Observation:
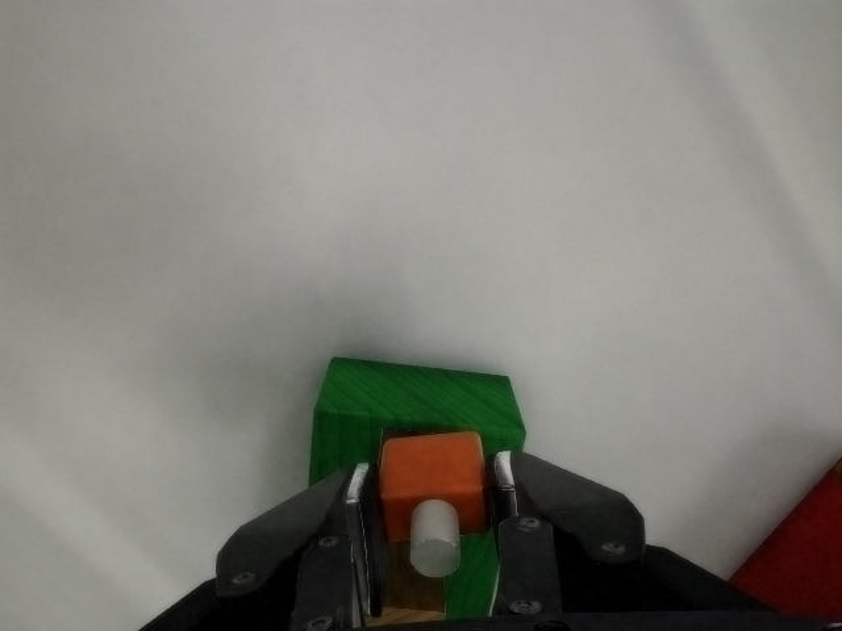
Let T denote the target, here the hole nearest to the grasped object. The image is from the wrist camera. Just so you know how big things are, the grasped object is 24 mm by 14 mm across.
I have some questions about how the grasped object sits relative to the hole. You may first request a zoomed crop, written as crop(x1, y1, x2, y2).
crop(290, 321, 600, 631)
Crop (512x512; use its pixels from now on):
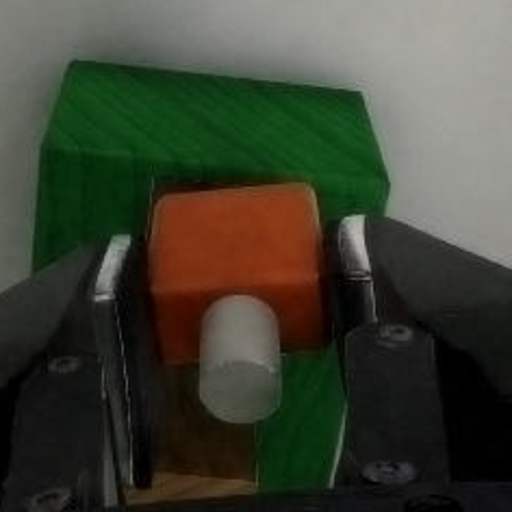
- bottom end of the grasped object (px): [237, 221]
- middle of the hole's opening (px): [227, 229]
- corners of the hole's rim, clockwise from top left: [151, 177], [315, 194], [299, 280], [141, 264]
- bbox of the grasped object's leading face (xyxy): [157, 177, 316, 263]
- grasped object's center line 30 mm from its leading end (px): [240, 357]
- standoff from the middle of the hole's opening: 8.8 mm
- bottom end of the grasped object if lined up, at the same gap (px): [227, 261]
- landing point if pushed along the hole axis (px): [236, 190]
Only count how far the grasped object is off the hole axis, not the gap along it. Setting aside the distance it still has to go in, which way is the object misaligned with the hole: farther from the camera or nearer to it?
Nearer
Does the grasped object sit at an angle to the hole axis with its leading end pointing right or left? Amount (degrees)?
right, 1°
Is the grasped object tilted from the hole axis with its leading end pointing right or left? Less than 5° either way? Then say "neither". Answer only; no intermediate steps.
neither
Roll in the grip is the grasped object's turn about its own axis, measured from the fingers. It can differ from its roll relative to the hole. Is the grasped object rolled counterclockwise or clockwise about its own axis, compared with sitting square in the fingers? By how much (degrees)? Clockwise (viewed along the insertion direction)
0°
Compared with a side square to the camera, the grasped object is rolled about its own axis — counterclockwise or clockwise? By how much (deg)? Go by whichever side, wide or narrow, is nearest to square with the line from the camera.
counterclockwise, 5°
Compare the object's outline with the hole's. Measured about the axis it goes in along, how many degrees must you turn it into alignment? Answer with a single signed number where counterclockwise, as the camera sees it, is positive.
-14 degrees
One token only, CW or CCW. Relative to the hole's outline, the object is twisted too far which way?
CCW
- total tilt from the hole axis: 1°
